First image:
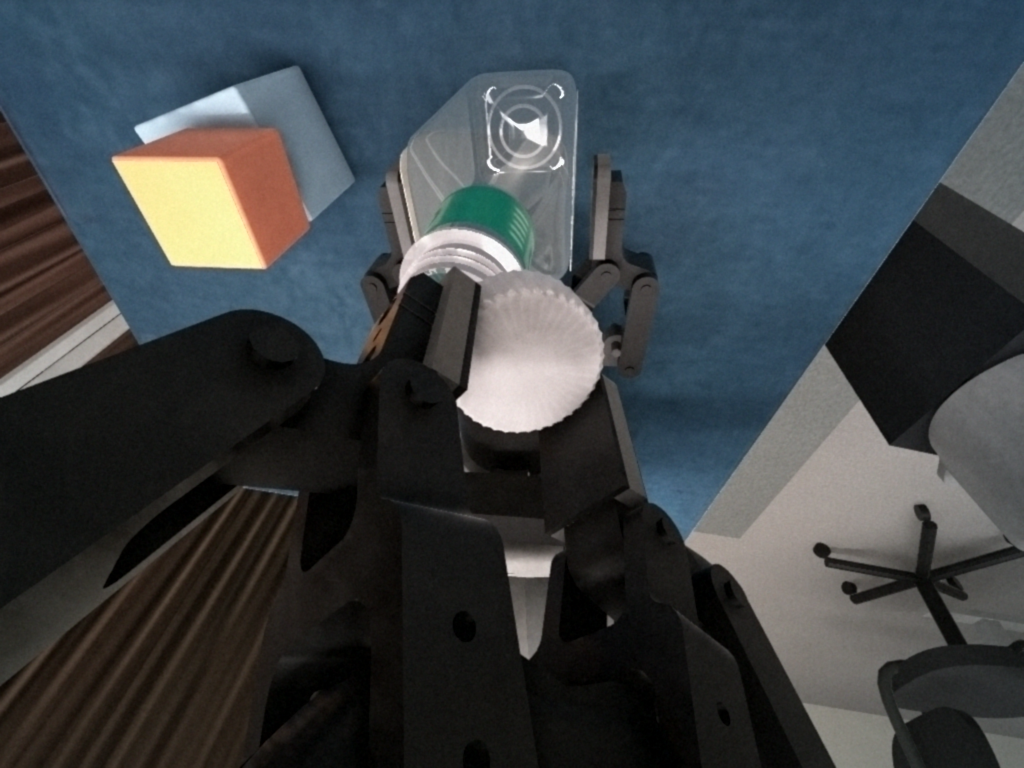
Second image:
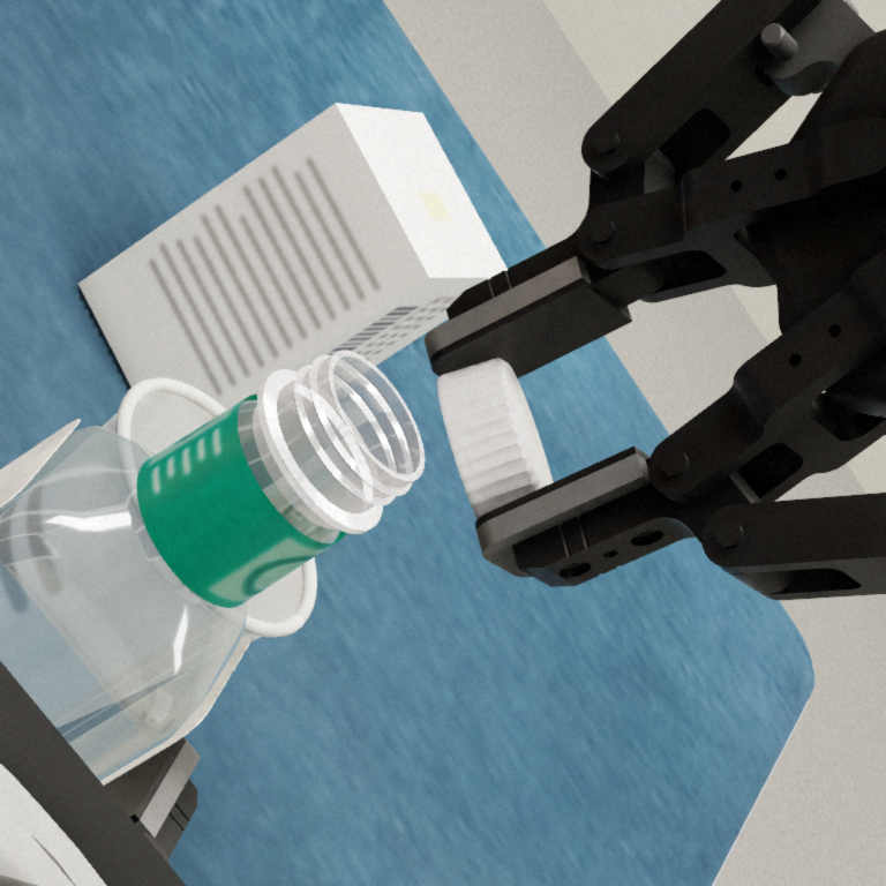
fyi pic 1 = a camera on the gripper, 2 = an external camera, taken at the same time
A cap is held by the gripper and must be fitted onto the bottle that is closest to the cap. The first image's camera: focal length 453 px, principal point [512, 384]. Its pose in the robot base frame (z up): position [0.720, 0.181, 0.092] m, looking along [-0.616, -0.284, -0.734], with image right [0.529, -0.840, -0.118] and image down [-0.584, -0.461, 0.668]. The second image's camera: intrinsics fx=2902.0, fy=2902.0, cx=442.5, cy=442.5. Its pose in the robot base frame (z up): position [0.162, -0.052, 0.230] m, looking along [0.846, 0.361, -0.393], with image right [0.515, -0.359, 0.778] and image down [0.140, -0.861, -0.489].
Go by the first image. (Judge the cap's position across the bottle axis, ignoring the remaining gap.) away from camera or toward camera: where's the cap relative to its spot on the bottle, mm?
toward camera, 6 mm
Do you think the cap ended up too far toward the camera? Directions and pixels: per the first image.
Yes
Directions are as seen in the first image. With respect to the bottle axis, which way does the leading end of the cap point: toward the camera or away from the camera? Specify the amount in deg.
away, 17°
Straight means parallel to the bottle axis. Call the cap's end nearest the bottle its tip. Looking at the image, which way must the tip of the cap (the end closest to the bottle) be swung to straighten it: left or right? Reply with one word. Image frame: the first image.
right
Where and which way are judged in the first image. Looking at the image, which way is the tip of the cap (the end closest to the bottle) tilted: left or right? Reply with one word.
left
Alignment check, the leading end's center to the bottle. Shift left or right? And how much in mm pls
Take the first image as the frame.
left, 17 mm
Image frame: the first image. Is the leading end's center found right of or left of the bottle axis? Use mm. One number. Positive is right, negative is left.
17
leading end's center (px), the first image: [516, 342]
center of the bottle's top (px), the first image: [452, 319]
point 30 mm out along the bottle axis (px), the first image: [423, 396]
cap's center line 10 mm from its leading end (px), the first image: [523, 360]
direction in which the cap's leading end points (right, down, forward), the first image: [-0.16, -0.48, 0.86]
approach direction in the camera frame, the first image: [0.12, -0.67, 0.73]
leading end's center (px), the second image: [467, 463]
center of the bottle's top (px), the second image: [377, 415]
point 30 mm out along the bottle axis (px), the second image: [494, 340]
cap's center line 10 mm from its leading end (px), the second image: [514, 447]
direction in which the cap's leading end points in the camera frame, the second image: [-0.94, 0.31, 0.12]
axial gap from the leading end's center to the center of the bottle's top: 9 mm
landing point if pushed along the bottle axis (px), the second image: [430, 486]
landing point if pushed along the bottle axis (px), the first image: [520, 321]
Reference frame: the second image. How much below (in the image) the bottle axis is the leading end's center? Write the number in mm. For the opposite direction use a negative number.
18
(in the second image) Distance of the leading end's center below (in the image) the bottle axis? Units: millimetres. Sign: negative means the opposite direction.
18
